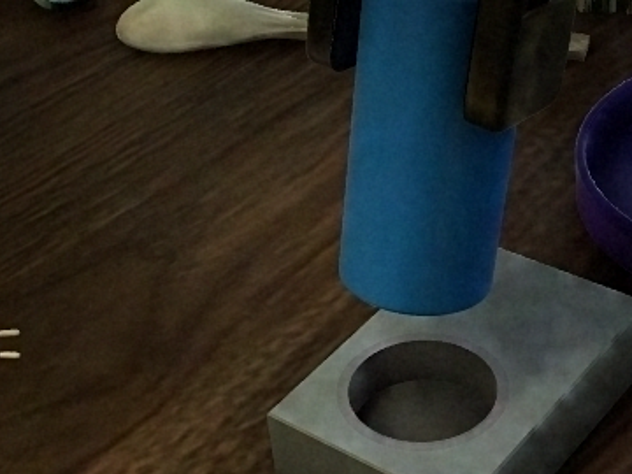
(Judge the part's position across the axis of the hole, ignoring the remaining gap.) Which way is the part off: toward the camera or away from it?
Away from the camera, 3.5 mm.
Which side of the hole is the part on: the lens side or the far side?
the far side
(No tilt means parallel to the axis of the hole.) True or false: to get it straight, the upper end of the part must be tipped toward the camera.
True
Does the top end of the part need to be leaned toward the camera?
Yes
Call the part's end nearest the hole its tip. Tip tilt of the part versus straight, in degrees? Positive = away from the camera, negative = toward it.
-9°
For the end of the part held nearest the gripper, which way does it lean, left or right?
right
